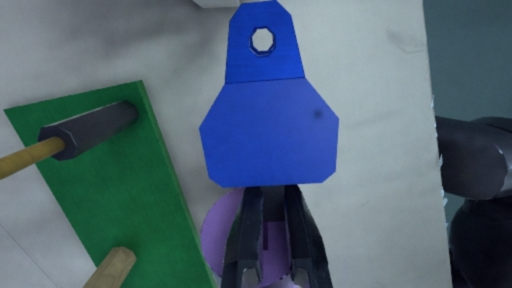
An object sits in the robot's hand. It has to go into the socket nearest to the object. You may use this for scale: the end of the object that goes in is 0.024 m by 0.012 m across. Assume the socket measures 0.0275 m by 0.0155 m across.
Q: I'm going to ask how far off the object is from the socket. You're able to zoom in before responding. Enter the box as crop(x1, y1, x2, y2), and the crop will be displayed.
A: crop(120, 30, 370, 280)
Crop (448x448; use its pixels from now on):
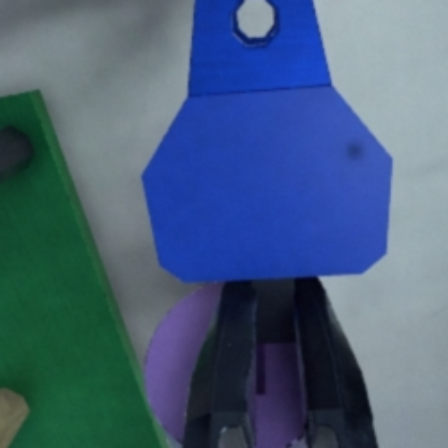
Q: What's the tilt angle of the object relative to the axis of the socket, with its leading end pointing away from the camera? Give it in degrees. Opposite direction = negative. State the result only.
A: -15.9
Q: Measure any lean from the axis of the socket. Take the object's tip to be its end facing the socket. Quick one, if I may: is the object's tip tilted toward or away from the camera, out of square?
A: Toward
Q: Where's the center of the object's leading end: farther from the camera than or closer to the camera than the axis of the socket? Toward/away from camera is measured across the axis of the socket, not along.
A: Farther
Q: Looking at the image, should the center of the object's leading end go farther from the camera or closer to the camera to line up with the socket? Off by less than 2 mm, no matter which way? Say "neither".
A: Closer
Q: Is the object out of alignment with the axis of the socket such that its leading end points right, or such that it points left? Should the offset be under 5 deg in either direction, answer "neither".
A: neither
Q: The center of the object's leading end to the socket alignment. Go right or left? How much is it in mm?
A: Left, 12.6 mm
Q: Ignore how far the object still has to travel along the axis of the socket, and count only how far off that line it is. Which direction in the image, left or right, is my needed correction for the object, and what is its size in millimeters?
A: Left, 12.6 mm
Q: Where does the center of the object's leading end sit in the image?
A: (275, 317)
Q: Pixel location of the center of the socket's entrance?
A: (240, 352)
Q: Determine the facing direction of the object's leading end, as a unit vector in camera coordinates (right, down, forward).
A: [0.09, 0.90, 0.43]
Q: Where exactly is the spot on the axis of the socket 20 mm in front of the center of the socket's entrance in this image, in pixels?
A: (233, 316)
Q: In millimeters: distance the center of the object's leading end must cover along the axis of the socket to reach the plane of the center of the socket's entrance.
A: 6.8 mm
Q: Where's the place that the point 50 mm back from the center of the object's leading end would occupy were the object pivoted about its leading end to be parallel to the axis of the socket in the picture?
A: (266, 199)
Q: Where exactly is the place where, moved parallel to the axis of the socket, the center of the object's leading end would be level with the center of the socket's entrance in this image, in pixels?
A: (276, 328)
